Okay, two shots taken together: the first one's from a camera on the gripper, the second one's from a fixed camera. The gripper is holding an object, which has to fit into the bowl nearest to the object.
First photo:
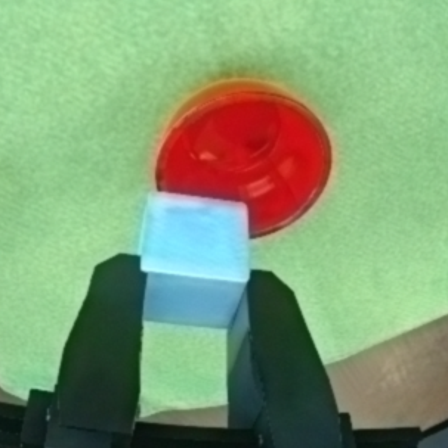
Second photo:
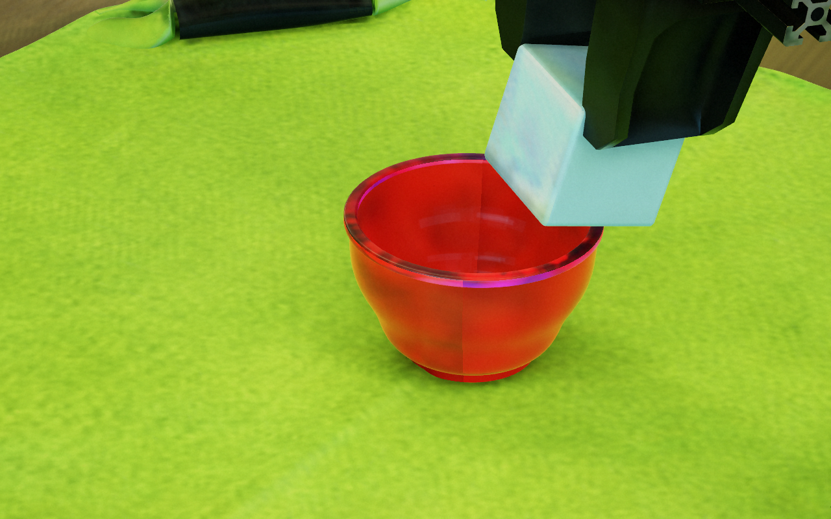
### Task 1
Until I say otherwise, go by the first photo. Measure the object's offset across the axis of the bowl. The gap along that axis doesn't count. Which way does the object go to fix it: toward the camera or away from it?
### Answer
Toward the camera, 5.6 mm.
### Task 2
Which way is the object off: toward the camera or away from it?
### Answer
Away from the camera, 5.6 mm.
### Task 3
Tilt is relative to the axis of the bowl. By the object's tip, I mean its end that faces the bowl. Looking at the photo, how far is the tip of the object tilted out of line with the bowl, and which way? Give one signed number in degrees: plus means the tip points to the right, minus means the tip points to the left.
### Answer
10°
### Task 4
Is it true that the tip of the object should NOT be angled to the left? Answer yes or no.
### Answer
no
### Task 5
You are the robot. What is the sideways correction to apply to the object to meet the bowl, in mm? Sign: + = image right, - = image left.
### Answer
+16.9 mm
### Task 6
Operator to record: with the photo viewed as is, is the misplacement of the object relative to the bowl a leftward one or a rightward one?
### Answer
Leftward
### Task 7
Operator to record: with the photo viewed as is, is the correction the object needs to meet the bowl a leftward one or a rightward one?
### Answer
Rightward
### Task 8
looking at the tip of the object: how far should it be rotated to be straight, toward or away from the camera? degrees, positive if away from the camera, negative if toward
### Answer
+10°
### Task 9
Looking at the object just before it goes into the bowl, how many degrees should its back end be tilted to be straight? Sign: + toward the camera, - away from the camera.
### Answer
+10°
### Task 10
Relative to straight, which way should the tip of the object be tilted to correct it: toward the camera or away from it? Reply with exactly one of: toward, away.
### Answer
away
